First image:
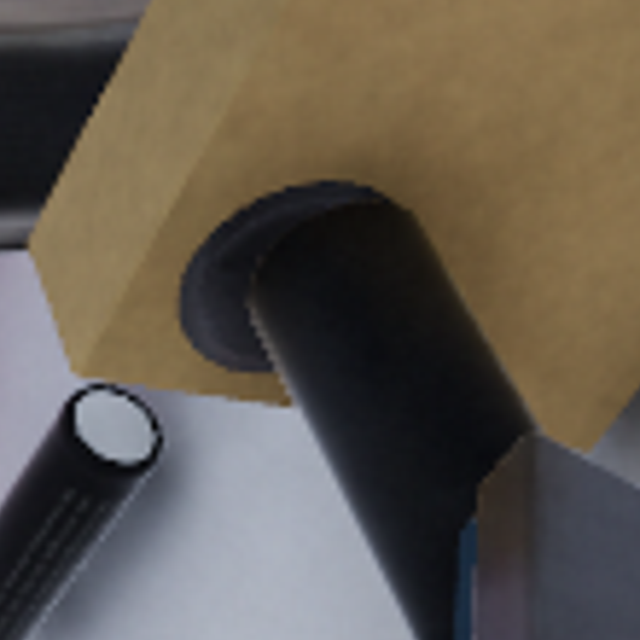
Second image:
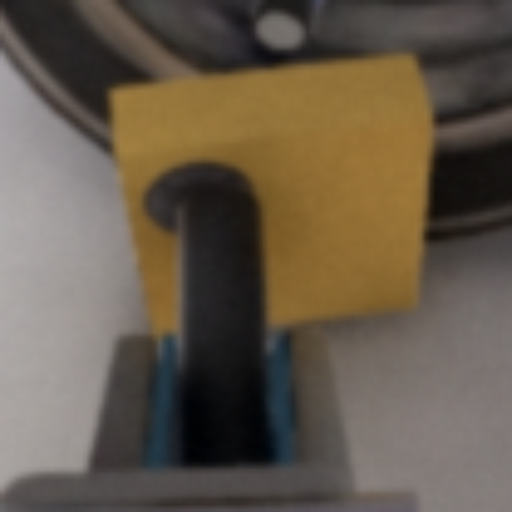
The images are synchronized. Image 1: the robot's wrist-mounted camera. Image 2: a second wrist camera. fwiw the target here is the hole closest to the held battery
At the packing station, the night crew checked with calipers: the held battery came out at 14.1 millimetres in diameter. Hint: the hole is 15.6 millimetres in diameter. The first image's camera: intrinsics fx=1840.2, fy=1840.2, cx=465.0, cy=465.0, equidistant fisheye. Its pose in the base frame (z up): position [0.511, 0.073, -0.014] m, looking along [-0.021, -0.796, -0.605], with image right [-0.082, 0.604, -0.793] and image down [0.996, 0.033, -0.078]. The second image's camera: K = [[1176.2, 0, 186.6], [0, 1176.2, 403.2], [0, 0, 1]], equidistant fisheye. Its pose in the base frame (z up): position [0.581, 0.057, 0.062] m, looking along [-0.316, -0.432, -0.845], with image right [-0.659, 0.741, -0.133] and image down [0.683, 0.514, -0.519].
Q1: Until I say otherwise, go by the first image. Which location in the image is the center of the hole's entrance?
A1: (298, 281)

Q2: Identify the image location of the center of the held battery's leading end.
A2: (327, 251)

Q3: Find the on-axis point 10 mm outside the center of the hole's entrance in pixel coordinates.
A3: (344, 372)

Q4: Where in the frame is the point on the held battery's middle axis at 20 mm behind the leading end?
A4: (442, 464)

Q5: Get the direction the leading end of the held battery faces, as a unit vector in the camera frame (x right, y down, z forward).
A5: [-0.42, -0.78, 0.46]

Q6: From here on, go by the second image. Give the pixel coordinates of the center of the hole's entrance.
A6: (199, 200)

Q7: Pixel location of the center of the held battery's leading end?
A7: (220, 202)

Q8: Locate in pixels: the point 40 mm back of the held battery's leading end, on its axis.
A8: (225, 421)

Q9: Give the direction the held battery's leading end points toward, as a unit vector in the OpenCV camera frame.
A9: [-0.01, -0.91, 0.42]

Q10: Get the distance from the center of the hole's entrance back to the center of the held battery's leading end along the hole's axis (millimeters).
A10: 1 mm

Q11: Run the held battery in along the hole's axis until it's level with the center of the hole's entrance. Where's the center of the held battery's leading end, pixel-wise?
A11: (220, 199)

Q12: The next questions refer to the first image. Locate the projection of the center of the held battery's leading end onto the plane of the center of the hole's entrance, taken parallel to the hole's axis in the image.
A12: (325, 246)

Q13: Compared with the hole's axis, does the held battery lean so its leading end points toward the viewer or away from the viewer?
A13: toward

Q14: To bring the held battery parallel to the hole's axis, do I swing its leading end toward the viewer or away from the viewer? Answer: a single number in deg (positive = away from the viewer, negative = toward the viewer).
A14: 9

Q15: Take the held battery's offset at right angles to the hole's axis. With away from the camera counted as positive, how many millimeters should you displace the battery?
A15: 2 mm

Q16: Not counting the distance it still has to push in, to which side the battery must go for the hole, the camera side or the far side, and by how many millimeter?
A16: To the far side, 2 mm.

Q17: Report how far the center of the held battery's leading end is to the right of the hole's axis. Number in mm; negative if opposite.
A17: 3

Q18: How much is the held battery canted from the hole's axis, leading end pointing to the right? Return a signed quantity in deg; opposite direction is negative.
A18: -1

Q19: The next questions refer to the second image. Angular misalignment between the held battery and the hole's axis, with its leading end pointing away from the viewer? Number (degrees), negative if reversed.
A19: -7
